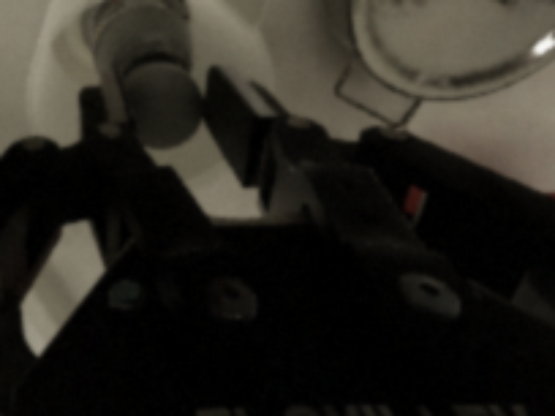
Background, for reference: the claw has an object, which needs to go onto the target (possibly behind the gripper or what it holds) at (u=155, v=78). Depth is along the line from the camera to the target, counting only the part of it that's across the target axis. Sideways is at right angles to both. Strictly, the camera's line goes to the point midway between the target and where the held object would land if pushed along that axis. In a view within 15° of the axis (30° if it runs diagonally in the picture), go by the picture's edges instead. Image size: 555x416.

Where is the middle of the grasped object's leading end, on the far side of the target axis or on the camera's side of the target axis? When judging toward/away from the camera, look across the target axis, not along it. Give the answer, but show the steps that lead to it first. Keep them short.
Leading end at [156, 104], target at [155, 78]
Gap along the axis ≈ 9.2 mm
Pushed straight on, it lands at [151, 93]
Its miss has a component of 11.6 px away from the camera
Scale that way ≈ 2.5 px/mm
Offset = 11.6 / 2.5 = 4.6 mm
Answer: far side
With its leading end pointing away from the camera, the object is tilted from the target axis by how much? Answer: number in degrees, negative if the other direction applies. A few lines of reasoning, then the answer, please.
Leading end at [156, 104]
10 mm back along its center line: [163, 111]
If it were straight, that would be at [163, 118]
The difference has a component of 5.8 px towards the camera
At about 2.69 px/mm, that's 5.8 / 2.69 = 2.2 mm
Its rear end leans asin(2.2 / 10) = 13° that way, so its leading end points away from the camera
Answer: 13
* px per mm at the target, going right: 2.9
